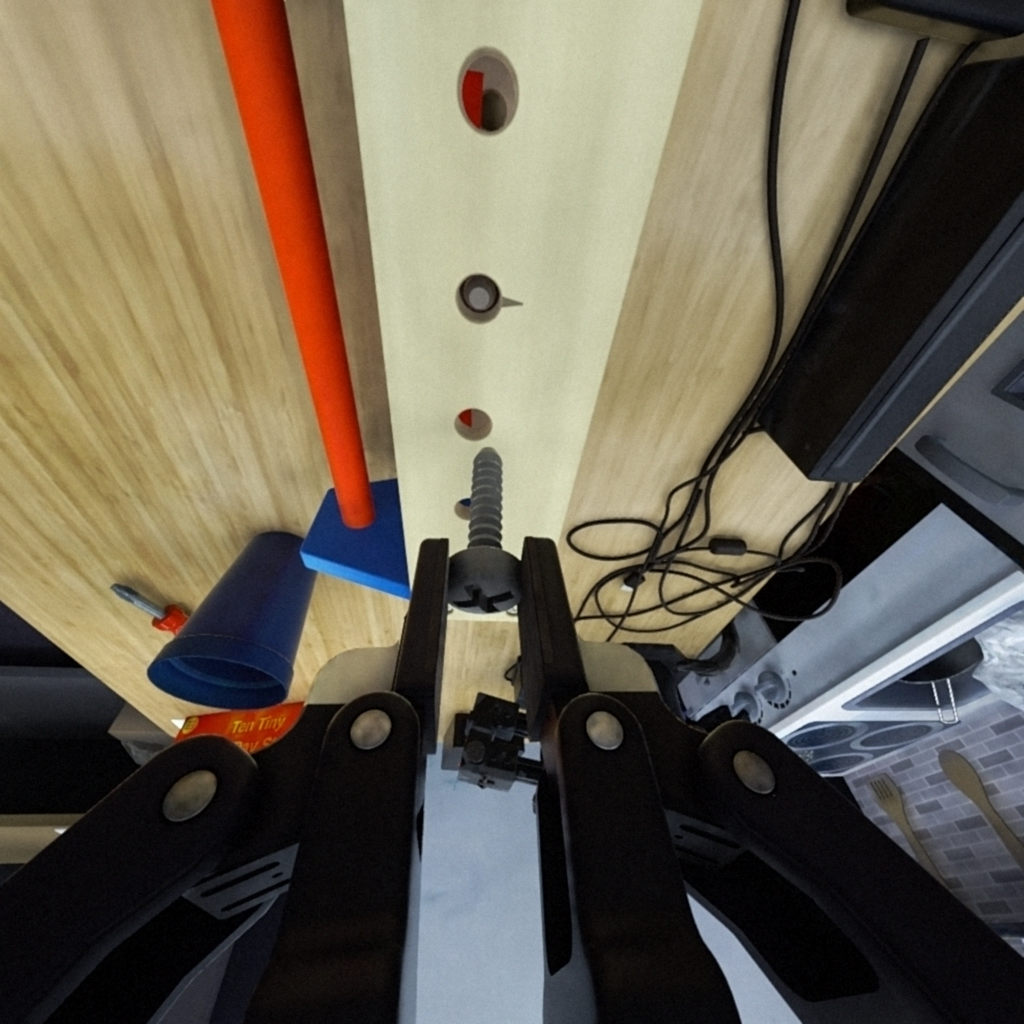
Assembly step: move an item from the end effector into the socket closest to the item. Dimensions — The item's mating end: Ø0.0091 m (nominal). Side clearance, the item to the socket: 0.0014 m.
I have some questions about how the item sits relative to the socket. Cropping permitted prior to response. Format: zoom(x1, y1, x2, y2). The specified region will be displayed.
zoom(390, 390, 560, 560)
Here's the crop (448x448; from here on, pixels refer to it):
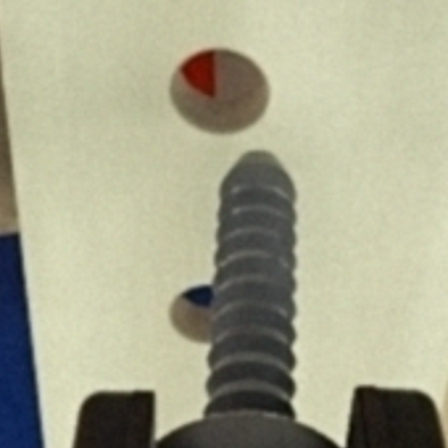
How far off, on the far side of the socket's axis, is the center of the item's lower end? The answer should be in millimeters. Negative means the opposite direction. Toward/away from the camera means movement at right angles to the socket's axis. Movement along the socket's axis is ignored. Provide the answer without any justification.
-1.7
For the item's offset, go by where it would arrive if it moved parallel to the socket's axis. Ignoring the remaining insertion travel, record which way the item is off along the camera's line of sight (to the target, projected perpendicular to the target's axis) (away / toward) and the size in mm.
Toward, 1.7 mm
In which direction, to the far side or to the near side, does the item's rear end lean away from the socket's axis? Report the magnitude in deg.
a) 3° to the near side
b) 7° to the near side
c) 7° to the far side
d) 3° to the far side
c
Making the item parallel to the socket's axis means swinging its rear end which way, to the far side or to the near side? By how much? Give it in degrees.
7° to the near side
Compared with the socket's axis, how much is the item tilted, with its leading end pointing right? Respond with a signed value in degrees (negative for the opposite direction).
0
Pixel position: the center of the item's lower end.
(258, 167)
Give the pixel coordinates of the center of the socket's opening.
(220, 92)
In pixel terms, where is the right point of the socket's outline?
(266, 95)
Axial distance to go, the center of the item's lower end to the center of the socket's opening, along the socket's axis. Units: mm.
18.7 mm
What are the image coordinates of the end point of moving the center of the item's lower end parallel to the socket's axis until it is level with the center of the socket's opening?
(260, 83)
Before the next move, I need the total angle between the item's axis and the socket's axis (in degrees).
7
